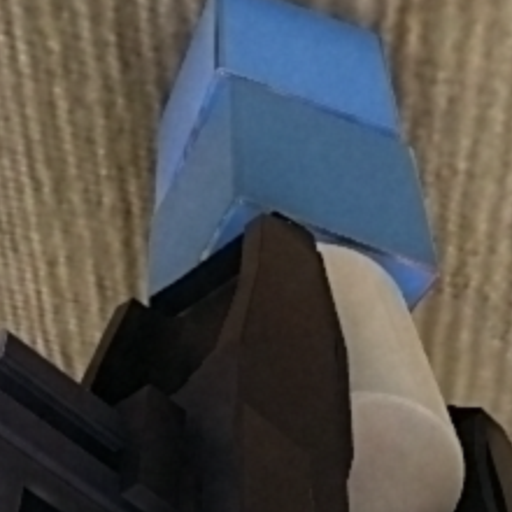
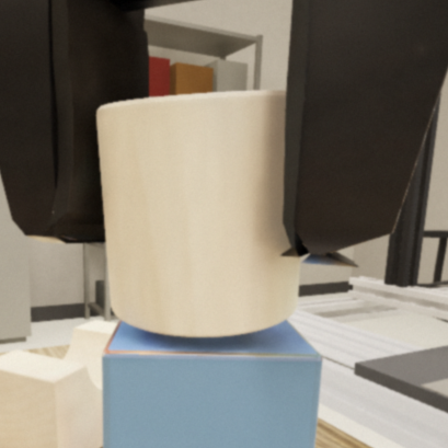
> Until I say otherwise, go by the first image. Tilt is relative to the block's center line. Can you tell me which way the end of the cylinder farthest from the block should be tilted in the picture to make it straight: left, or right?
Left

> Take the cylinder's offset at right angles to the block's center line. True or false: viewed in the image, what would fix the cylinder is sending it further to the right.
False

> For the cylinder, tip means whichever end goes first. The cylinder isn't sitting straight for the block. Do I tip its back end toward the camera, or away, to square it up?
Away

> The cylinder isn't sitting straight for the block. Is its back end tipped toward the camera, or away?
Toward

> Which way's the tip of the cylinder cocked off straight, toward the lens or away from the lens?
Away
